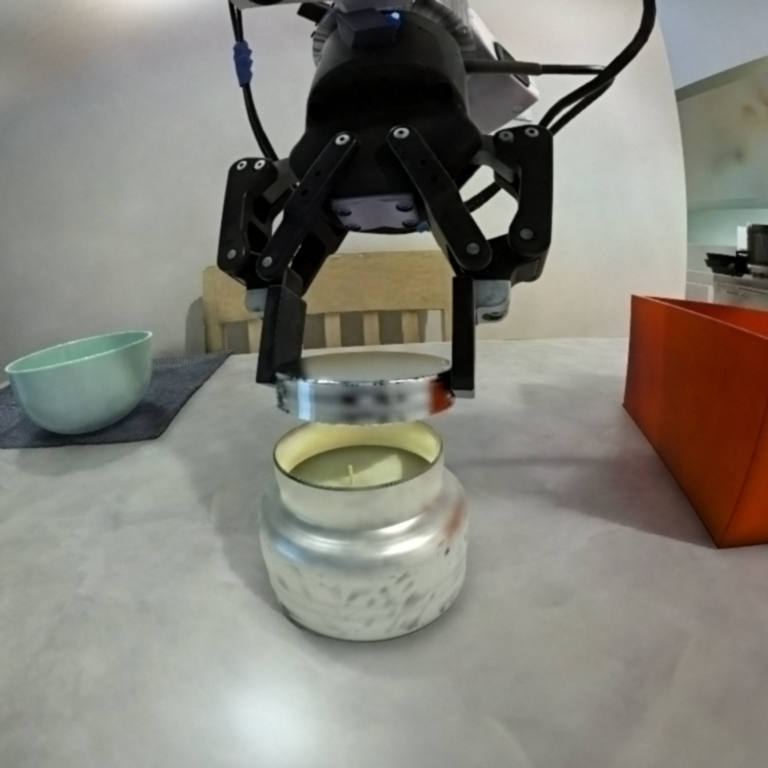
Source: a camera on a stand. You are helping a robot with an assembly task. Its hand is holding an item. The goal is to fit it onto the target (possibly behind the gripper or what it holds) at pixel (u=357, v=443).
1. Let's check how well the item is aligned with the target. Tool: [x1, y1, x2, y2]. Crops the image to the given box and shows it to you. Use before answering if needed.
[170, 290, 520, 640]
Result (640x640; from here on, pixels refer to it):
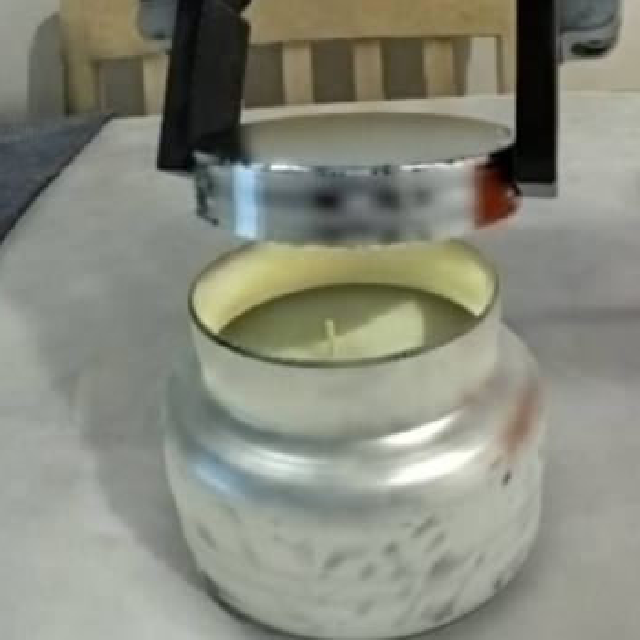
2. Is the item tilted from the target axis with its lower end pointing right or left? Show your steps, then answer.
Lower end at (358, 198)
10 mm back along its center line: (356, 148)
If it were straight, that would be at (355, 149)
The difference has a component of 1.5 px right
At about 5.21 px/mm, that's 1.5 / 5.21 = 0.3 mm
Its top leans asin(0.3 / 10) = 2° that way, so its lower end points left
Answer: Left
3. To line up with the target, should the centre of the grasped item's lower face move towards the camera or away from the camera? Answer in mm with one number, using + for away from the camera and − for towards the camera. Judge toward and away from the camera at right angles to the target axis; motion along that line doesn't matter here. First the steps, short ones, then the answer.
Lower end at (358, 198), target at (343, 281)
Gap along the axis ≈ 12.8 mm
Pushed straight on, it lands at (361, 258)
Its miss has a component of 21.7 px away from the camera
Scale that way ≈ 2.16 px/mm
Offset = 21.7 / 2.16 = 10.0 mm
Answer: -10.0
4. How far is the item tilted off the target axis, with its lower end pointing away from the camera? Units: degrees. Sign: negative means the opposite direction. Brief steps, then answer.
Lower end at (358, 198)
10 mm back along its center line: (356, 148)
If it were straight, that would be at (355, 149)
The difference has a component of 1.3 px away from the camera
At about 1.4 px/mm, that's 1.3 / 1.4 = 0.9 mm
Its top leans asin(0.9 / 10) = 5° that way, so its lower end points towards the camera
Answer: -5
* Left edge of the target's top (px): (188, 288)
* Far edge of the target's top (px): (341, 223)
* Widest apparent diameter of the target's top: 314 px
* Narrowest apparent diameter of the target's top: 140 px
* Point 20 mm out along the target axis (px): (336, 180)
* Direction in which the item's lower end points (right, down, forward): [0.02, 0.98, 0.21]
